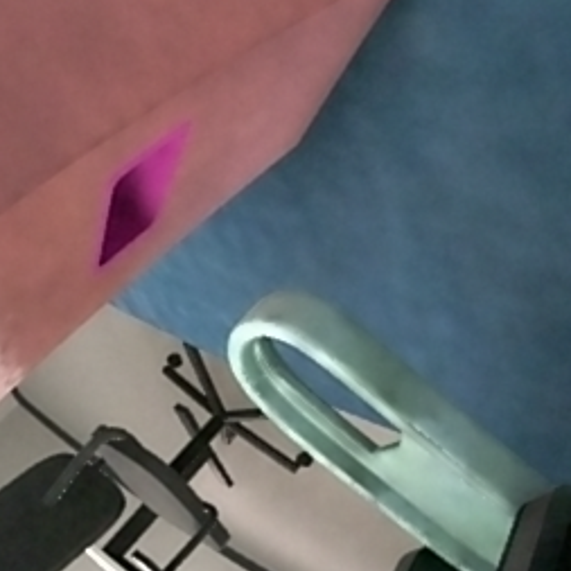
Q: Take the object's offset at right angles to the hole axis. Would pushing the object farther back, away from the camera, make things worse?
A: Yes
